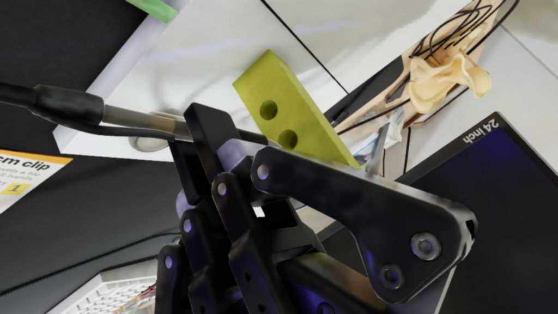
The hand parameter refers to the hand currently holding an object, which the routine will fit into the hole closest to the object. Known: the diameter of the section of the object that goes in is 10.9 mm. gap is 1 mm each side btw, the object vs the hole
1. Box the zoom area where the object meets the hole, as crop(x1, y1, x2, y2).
crop(240, 100, 340, 200)
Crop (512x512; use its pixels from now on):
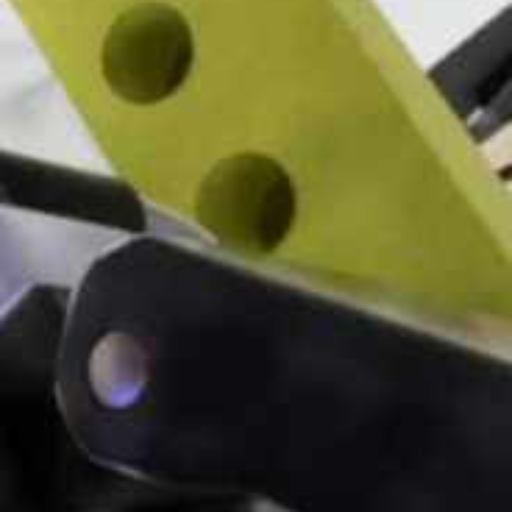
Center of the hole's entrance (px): (244, 205)
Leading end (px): (207, 251)
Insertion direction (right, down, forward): [0.45, 0.07, 0.89]
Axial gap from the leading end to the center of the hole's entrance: 2.0 mm
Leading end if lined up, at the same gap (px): (237, 203)
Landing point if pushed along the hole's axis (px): (215, 252)

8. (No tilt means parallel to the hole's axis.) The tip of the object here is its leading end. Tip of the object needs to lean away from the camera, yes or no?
Yes

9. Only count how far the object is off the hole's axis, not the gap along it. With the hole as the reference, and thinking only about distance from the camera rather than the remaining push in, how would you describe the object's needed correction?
Closer to the camera

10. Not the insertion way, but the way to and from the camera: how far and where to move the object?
2.3 mm closer to the camera
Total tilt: 12°
